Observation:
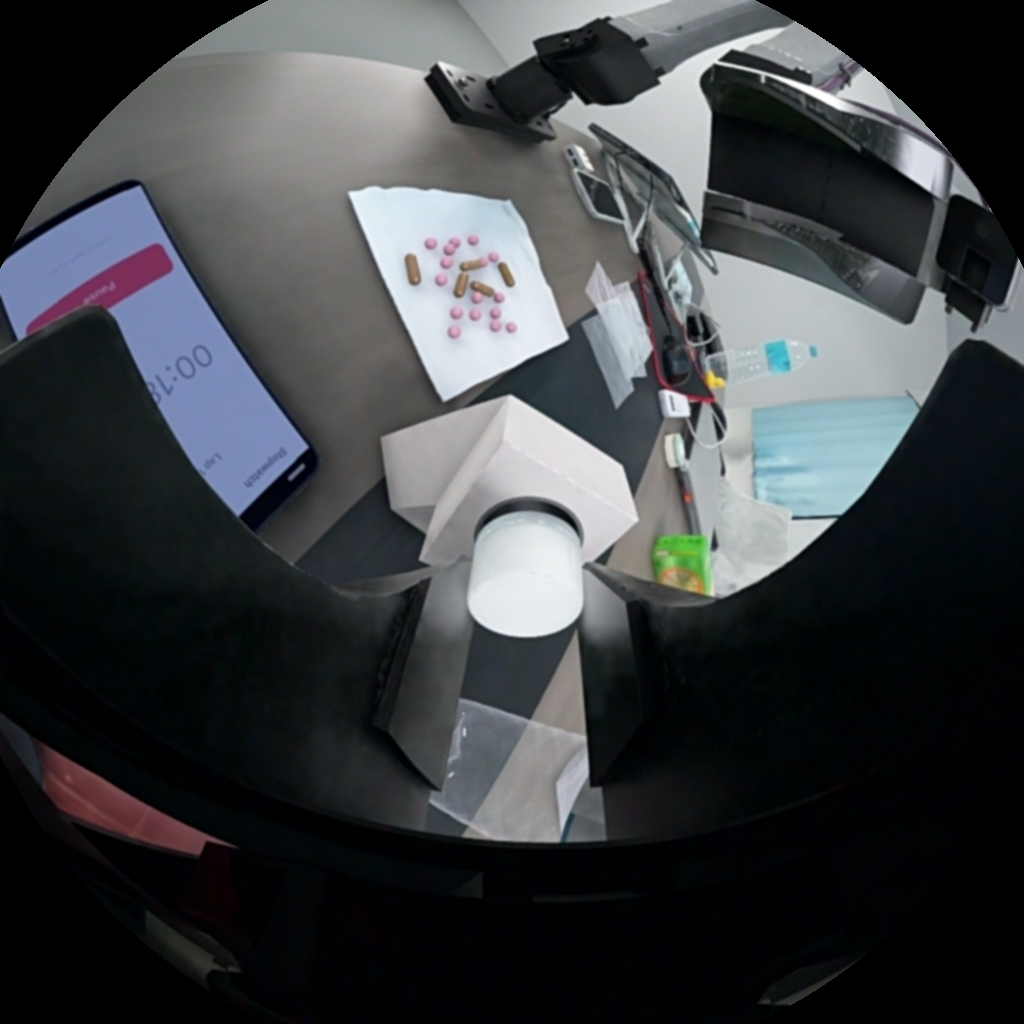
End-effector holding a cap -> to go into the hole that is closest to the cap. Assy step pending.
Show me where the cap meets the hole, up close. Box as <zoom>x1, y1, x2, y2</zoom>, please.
<zoom>390, 440, 620, 670</zoom>
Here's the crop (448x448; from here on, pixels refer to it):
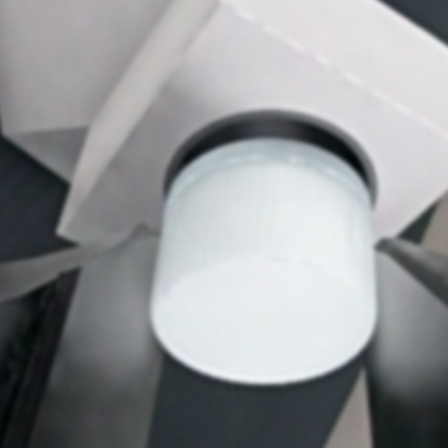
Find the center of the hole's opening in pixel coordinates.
(270, 195)
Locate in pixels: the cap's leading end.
(267, 217)
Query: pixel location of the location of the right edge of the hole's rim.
(369, 199)
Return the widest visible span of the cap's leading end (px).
206 px
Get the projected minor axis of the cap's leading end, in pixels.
142 px
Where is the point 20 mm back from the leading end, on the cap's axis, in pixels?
(263, 324)
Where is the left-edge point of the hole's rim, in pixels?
(170, 191)
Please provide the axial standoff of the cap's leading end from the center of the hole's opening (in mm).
8.3 mm
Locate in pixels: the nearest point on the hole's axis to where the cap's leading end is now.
(268, 232)
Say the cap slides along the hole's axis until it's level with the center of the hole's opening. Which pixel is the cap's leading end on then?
(269, 180)
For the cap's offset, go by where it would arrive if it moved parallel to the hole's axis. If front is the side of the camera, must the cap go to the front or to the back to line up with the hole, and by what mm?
To the back, 3.4 mm.
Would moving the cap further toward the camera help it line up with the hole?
No
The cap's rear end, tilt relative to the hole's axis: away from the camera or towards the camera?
away
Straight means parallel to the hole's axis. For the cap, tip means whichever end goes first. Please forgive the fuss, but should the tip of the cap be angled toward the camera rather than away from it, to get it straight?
No
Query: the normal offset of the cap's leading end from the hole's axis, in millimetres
3.4 mm
